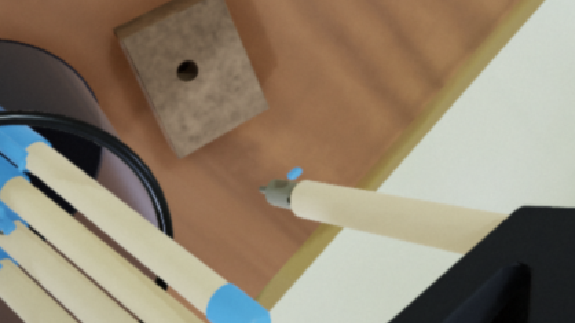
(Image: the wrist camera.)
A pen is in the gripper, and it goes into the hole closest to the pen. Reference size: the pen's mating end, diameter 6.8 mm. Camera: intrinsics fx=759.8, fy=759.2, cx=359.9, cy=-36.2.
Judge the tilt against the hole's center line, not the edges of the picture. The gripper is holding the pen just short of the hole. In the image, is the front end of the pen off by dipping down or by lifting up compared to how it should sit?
down

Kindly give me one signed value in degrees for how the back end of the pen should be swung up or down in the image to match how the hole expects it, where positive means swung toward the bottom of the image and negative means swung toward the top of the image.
+13.2°

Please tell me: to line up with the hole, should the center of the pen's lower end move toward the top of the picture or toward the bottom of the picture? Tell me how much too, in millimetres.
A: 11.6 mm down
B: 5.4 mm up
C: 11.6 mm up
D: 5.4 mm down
B

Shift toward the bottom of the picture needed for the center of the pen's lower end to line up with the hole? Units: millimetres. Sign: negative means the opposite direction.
-5.4

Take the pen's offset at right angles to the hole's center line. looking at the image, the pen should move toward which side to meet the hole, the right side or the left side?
the right side

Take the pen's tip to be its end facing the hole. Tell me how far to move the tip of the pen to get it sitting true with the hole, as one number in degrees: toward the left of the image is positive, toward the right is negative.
-14.8°
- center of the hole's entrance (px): (187, 71)
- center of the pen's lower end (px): (260, 188)
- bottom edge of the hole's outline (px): (188, 82)
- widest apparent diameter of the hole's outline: 23 px
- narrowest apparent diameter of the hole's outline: 20 px
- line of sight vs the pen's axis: 35.7°
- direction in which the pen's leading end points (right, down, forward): [-0.67, 0.10, 0.73]
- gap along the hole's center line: 91.2 mm
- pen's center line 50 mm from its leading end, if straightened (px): (346, 285)
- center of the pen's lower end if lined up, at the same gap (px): (281, 164)
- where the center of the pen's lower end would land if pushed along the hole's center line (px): (171, 87)
